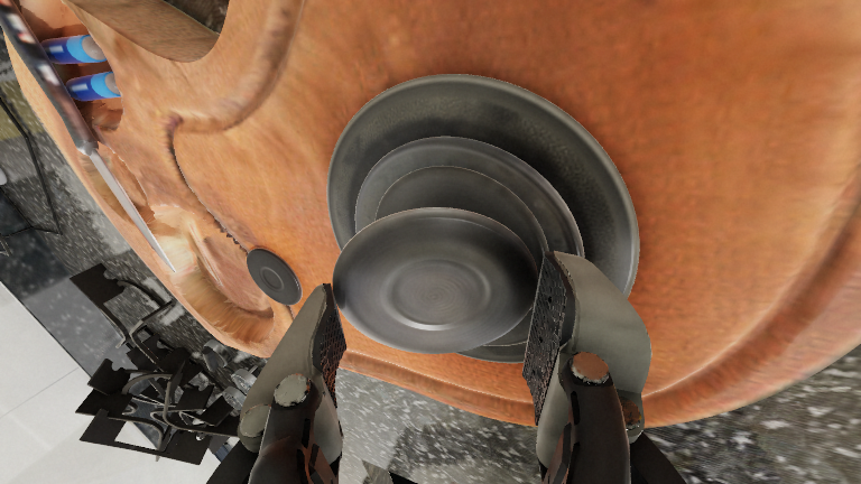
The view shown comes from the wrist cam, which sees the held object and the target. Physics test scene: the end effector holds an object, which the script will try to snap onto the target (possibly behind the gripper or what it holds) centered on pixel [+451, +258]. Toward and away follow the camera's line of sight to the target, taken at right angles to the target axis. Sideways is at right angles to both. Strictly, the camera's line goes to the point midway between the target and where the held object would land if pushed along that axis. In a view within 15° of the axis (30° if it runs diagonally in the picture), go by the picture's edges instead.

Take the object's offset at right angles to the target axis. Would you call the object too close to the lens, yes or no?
No
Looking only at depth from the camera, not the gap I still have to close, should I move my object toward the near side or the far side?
Toward the near side.
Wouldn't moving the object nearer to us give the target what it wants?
Yes
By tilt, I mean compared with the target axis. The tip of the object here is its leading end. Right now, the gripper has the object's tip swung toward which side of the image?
Left
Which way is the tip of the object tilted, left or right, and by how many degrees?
Left, 25 degrees
